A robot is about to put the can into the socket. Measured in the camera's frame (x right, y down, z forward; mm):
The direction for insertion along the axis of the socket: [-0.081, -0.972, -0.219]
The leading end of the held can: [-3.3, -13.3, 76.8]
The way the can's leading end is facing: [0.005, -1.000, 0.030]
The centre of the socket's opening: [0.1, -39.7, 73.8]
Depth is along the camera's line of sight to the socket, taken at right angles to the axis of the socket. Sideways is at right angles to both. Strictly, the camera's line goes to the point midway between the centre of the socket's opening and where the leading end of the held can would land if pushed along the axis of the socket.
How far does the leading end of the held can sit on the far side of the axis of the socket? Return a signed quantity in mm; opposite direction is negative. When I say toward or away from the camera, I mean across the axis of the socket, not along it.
-2.9

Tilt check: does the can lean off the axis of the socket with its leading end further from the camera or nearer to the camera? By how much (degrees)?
Further, 14°

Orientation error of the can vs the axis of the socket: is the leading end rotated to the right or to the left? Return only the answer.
Right

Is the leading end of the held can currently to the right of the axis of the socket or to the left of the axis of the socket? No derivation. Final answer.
Left
